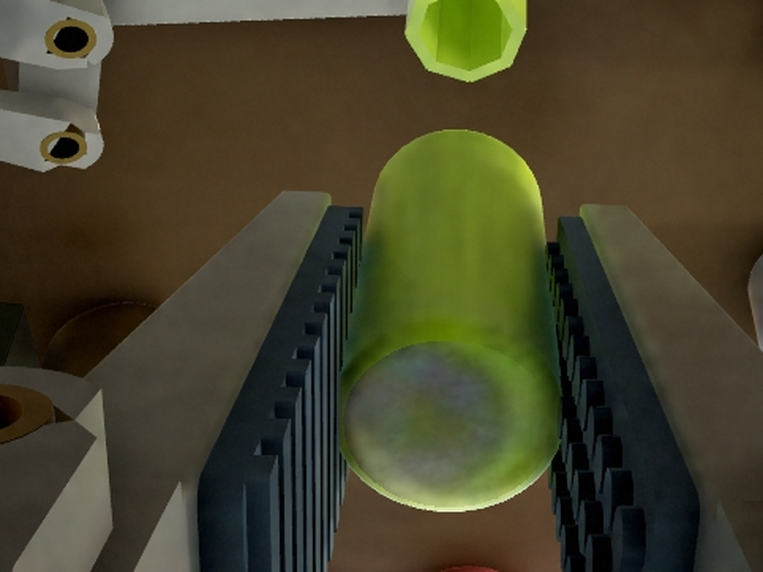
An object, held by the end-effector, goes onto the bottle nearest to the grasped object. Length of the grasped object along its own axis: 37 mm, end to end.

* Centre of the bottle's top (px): (465, 31)
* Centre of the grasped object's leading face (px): (457, 205)
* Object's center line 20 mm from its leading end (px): (452, 310)
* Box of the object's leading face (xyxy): [373, 126, 541, 279]
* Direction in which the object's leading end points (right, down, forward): [0.00, -0.57, 0.82]
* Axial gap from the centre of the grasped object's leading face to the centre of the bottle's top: 20.5 mm
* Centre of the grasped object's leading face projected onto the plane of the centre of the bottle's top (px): (463, 79)
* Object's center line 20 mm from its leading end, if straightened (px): (449, 360)

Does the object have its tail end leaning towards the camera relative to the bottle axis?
Yes

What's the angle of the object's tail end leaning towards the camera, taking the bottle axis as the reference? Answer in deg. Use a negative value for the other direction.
16

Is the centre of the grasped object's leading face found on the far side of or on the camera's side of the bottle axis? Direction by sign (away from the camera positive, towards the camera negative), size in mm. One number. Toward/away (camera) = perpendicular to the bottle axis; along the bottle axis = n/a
6.1
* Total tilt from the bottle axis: 16 degrees
